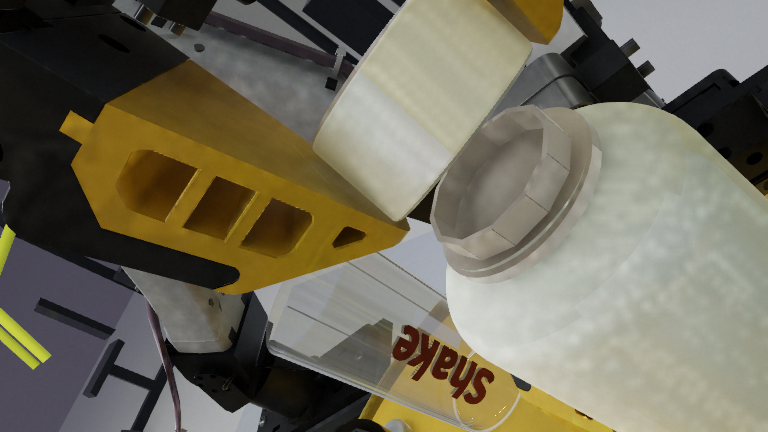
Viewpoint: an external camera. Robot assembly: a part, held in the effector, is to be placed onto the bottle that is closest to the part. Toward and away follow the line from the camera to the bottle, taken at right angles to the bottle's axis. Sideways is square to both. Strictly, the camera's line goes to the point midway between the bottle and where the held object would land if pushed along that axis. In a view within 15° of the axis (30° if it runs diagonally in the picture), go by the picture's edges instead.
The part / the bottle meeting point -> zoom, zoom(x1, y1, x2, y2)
zoom(330, 0, 750, 420)
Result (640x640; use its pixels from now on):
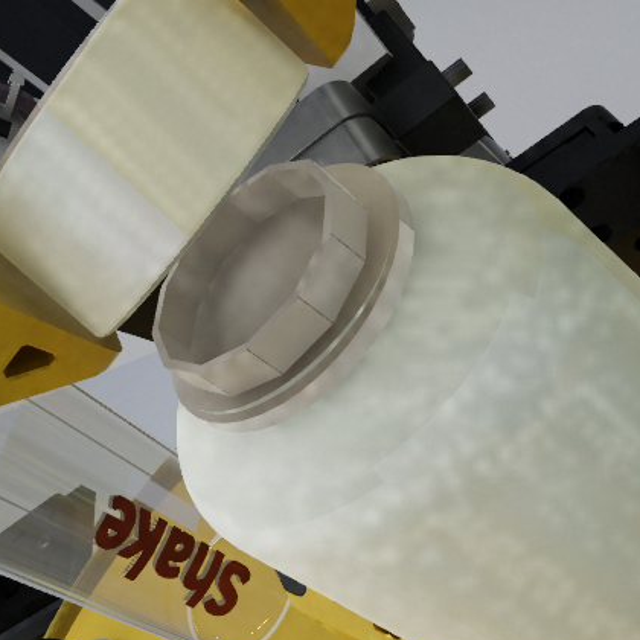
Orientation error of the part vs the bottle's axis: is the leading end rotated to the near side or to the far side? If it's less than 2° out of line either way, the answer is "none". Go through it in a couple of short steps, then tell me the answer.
If it were straight, the part would be seen about 65° from end-on
It's seen about 86° from end-on
Its tail end leans 86 - 65 = 21° to the far side, so its leading end points to the near side
Answer: near side
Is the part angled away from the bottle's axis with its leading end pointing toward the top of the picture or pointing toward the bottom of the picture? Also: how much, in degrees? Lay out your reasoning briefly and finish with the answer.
Leading end at (204, 211)
20 mm back along its center line: (85, 117)
If it were straight, that would be at (87, 124)
The difference has a component of 5.5 px toward the top of the picture
At about 7.97 px/mm, that's 5.5 / 7.97 = 0.7 mm
Its tail end leans asin(0.7 / 20) = 2° that way, so its leading end points toward the bottom of the picture
Answer: 2° down
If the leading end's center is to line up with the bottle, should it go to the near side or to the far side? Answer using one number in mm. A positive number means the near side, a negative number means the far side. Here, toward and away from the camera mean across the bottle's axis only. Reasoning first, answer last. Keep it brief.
Leading end at (204, 211), bottle at (234, 265)
Gap along the axis ≈ 12.0 mm
Pushed straight on, it lands at (266, 258)
Its miss has a component of 21.1 px to the near side
Scale that way ≈ 3.51 px/mm
Offset = 21.1 / 3.51 = 6.0 mm
Answer: -6.0
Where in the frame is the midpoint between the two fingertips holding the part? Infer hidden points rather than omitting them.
(208, 206)
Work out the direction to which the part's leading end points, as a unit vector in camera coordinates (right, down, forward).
[0.79, 0.61, 0.05]
